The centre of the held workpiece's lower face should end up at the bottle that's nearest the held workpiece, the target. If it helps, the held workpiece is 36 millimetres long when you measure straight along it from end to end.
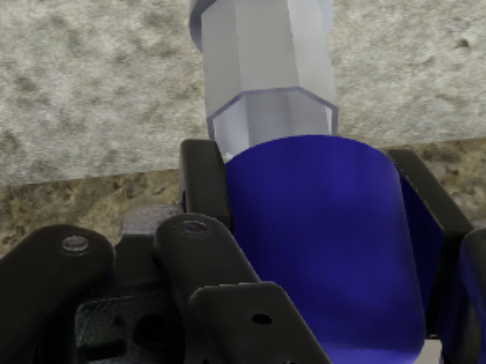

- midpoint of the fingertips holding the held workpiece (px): [290, 185]
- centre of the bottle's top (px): [271, 129]
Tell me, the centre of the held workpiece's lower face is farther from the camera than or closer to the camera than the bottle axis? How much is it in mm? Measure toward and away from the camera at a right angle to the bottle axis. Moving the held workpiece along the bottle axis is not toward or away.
closer, 7 mm
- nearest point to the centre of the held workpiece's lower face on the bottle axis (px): [281, 212]
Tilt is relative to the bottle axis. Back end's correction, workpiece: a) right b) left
a
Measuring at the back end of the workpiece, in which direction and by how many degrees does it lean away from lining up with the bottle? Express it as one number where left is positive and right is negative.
+2°
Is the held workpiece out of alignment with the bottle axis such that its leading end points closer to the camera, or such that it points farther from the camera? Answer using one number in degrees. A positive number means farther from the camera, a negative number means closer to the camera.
1
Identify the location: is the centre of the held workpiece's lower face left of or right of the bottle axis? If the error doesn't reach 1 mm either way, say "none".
right
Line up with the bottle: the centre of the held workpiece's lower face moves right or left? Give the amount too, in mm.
left, 5 mm
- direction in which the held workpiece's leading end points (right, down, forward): [0.06, -0.78, 0.62]
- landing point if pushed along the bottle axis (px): [291, 106]
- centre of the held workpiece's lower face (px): [303, 190]
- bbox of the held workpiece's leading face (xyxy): [211, 135, 399, 236]
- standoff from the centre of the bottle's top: 21 mm
